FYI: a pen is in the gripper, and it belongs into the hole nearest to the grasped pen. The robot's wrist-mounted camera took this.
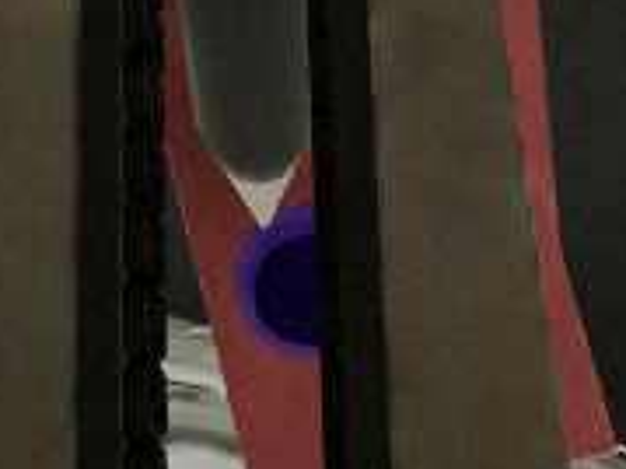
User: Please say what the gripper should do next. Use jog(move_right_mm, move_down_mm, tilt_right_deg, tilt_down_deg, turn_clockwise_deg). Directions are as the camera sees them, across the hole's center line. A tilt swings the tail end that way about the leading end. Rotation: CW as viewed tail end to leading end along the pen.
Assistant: jog(3.5, 4.2, 1, 20, 0)
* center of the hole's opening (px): (309, 280)
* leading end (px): (264, 222)
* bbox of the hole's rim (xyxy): [247, 216, 371, 346]
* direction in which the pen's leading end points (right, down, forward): [0.05, 0.60, 0.80]
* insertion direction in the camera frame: [0.05, 0.29, 0.96]

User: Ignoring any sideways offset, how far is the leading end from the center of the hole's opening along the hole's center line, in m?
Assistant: Hard to tell from nearly end-on: about 0.000 to 0.017 m. A side view would settle it.
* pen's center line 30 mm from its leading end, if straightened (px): (255, 192)
